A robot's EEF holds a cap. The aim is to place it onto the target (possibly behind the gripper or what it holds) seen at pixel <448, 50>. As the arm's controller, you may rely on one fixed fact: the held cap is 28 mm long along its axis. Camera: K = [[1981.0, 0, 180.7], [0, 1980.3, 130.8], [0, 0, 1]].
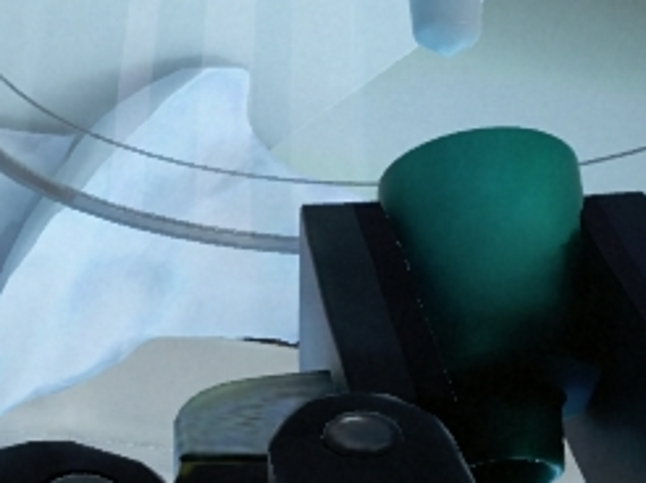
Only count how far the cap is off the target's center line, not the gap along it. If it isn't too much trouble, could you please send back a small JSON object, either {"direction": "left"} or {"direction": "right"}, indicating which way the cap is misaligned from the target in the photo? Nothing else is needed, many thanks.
{"direction": "right"}
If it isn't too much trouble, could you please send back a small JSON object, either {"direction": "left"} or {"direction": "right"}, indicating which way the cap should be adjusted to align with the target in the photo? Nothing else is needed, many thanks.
{"direction": "left"}
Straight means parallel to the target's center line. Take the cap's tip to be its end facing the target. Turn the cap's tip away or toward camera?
toward
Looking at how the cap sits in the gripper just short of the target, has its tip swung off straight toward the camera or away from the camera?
Its tip has swung 5° away from the camera.
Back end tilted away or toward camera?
toward
